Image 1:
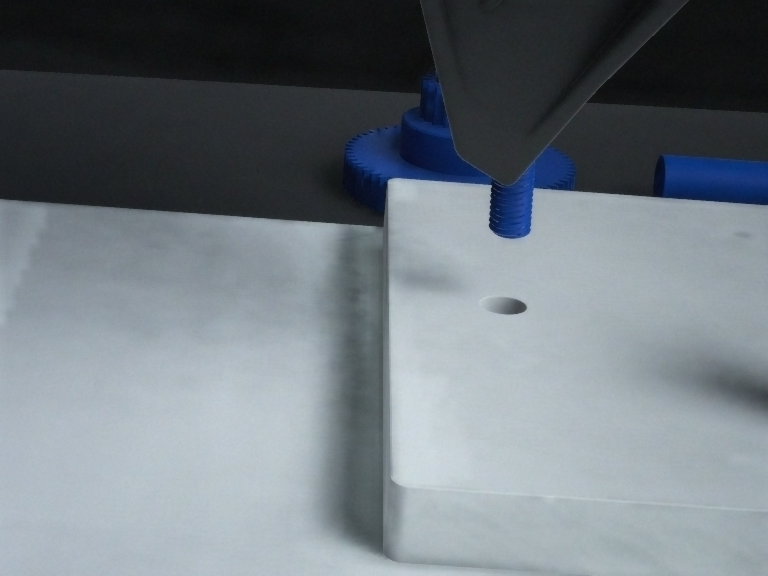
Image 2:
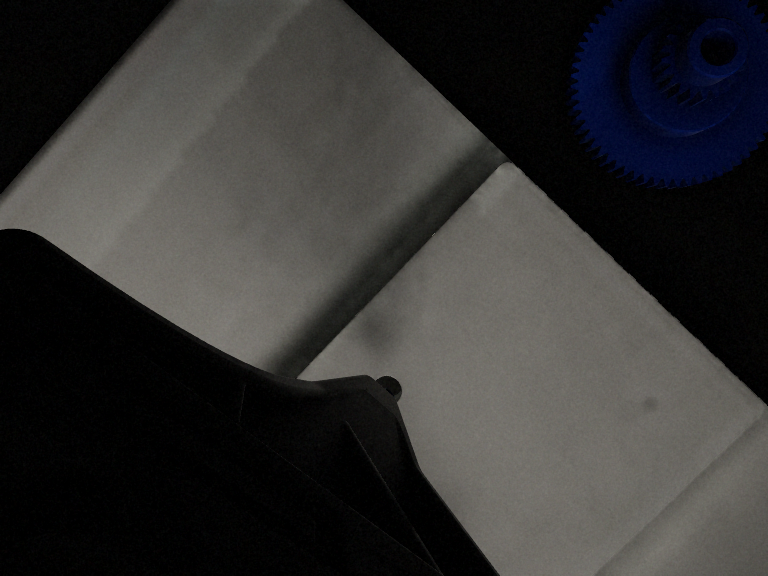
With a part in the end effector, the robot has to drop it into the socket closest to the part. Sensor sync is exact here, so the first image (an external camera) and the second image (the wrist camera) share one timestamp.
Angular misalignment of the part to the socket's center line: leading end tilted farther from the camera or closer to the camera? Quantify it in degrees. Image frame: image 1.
10° farther
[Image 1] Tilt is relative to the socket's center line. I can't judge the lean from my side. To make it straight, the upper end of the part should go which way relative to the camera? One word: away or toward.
away
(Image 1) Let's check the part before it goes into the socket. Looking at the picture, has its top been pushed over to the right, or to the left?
Left
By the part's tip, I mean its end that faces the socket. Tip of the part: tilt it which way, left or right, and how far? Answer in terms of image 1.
2° to the left
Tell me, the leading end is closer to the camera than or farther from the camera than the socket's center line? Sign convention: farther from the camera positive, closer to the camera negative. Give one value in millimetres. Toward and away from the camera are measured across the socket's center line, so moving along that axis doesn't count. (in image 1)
-0.1
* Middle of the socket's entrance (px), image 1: [503, 304]
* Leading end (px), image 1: [509, 228]
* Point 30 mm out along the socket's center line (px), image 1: [520, 158]
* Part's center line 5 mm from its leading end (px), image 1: [511, 206]
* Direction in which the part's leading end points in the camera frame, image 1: [-0.01, 0.85, 0.53]
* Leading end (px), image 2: [381, 401]
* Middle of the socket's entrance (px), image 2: [386, 390]
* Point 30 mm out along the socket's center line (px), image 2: [378, 413]
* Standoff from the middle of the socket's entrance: 15.8 mm
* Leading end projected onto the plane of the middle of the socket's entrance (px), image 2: [385, 389]
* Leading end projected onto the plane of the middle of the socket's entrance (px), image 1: [501, 304]
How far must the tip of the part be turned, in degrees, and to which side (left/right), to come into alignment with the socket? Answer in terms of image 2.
9 degrees, left
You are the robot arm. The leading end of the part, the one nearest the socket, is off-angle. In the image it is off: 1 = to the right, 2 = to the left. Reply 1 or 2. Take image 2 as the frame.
1
